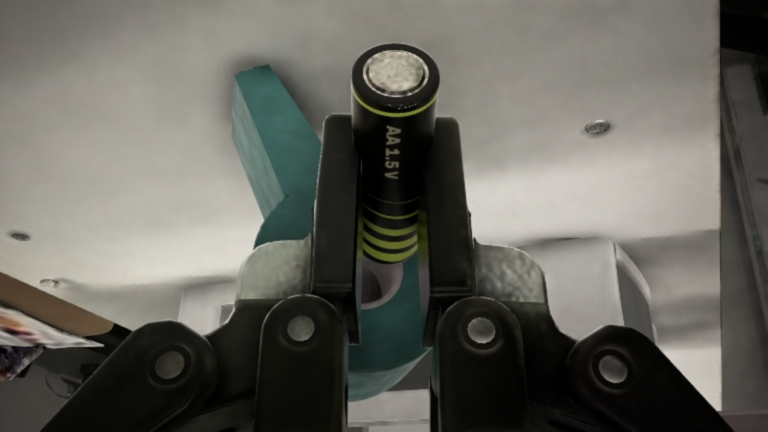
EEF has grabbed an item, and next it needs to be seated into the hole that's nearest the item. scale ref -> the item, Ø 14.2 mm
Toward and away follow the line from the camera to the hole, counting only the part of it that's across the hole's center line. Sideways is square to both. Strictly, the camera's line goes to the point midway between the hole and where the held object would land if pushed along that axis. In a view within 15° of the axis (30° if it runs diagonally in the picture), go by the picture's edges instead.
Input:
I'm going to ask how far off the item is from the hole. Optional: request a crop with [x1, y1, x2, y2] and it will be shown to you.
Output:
[250, 60, 610, 420]
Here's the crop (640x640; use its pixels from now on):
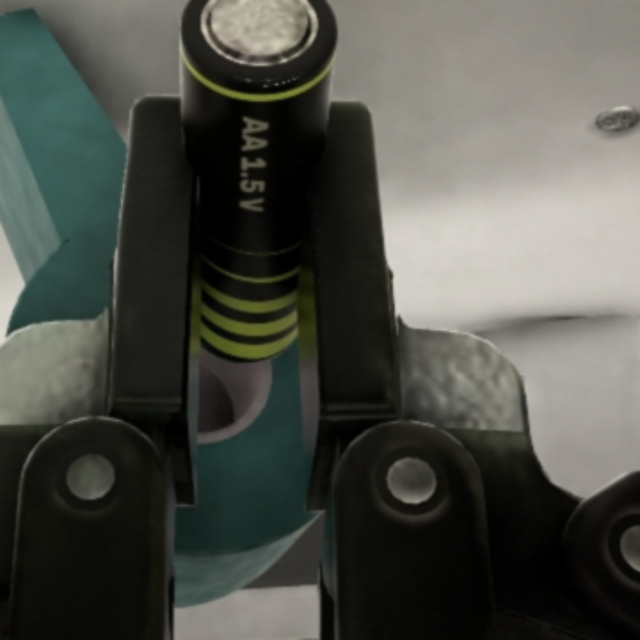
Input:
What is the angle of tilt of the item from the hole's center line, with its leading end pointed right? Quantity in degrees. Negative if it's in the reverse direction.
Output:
12
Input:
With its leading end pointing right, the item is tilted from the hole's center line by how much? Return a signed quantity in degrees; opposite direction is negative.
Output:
12
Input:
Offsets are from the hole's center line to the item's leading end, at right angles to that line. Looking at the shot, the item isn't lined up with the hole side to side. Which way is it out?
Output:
Right
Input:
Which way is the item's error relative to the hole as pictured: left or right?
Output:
Right
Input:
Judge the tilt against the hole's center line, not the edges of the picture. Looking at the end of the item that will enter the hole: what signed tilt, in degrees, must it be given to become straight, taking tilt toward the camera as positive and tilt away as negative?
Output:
-3°
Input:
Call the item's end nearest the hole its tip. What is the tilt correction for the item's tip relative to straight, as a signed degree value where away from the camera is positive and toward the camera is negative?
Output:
+3°
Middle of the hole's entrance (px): x=194, y=367
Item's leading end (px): x=244, y=320
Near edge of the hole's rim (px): x=165, y=425
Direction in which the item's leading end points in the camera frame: [-0.02, 0.55, 0.83]
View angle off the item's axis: 32°
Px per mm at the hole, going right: 7.6
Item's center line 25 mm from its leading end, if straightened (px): x=294, y=223
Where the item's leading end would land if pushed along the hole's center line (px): x=217, y=372
